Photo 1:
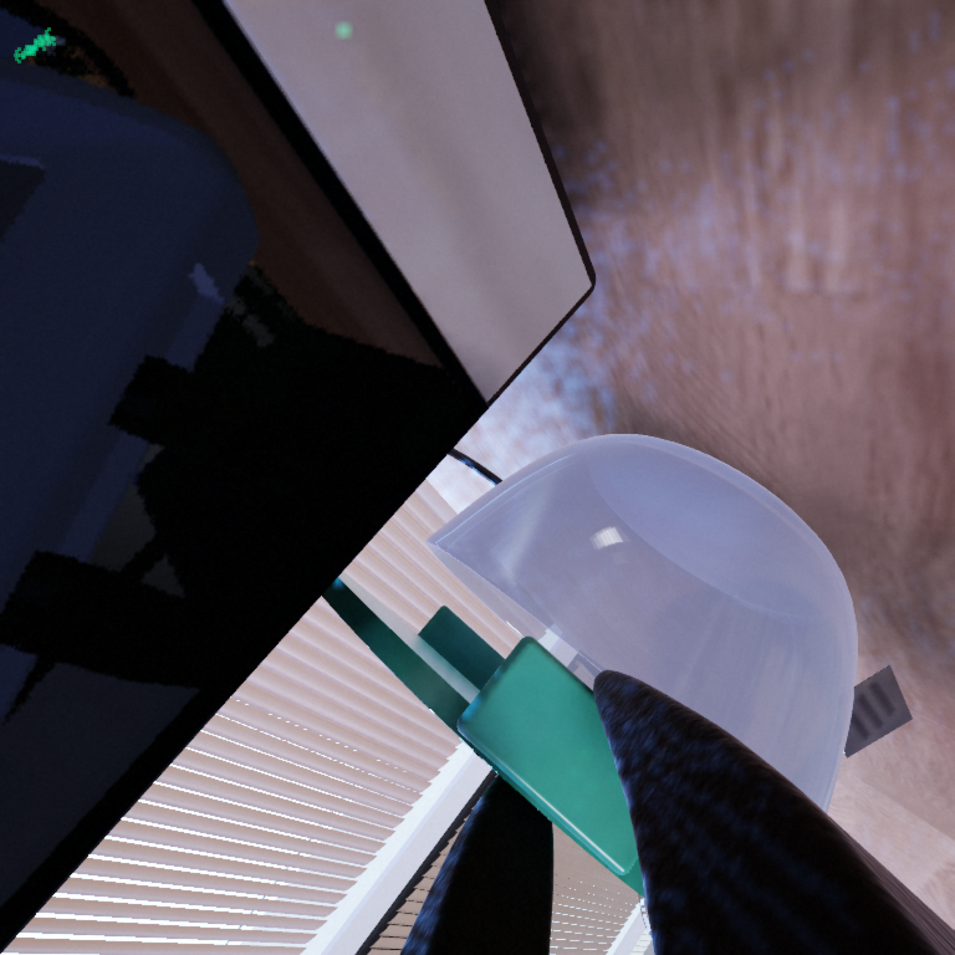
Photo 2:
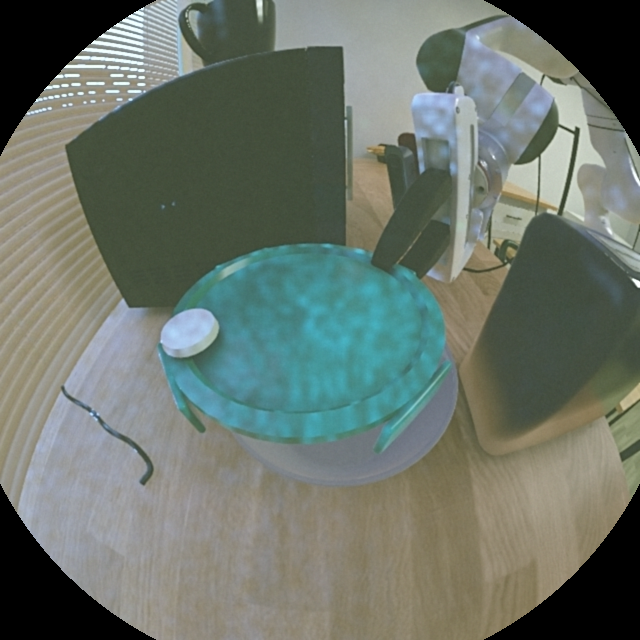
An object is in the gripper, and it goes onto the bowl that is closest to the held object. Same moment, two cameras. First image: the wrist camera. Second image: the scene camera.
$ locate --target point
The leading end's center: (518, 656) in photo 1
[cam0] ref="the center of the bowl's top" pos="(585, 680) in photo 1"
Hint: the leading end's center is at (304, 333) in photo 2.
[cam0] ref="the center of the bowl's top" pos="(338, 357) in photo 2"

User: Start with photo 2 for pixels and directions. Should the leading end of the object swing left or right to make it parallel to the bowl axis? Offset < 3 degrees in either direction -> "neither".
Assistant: neither
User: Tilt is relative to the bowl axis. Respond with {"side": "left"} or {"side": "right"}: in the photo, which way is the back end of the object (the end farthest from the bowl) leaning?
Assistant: {"side": "right"}
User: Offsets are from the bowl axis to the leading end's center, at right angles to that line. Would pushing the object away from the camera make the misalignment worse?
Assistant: Yes
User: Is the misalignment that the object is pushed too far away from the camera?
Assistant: Yes
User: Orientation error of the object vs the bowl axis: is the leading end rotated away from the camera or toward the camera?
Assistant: toward
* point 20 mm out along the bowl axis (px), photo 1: (547, 732)
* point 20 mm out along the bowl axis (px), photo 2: (338, 332)
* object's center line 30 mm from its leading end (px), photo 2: (301, 289)
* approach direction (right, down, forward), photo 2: [0.04, 0.73, 0.68]
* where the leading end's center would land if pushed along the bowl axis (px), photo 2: (305, 343)
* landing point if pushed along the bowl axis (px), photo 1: (533, 636)
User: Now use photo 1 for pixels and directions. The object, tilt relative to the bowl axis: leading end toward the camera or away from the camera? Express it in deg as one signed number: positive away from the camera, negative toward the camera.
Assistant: +3
